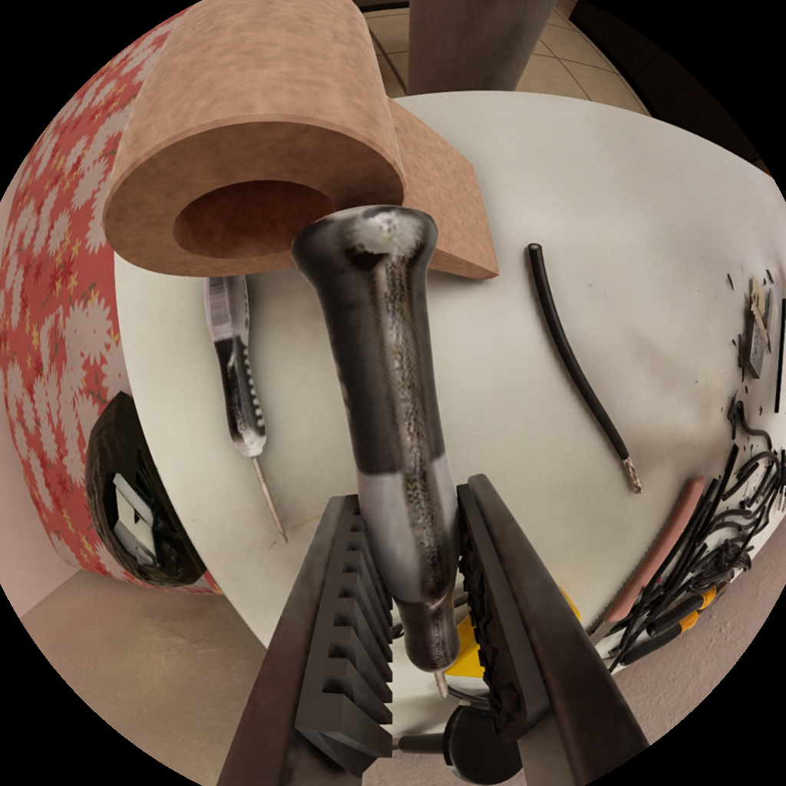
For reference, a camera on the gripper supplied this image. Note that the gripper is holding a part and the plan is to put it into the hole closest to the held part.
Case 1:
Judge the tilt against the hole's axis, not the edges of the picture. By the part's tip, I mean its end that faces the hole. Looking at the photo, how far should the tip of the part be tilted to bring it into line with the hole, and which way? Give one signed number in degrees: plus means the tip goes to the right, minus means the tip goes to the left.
3°

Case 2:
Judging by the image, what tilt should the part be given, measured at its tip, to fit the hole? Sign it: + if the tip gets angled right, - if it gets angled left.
3°

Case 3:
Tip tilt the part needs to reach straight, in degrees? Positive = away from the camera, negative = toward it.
+6°

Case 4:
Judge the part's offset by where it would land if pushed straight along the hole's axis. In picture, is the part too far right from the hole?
Yes

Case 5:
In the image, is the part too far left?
No
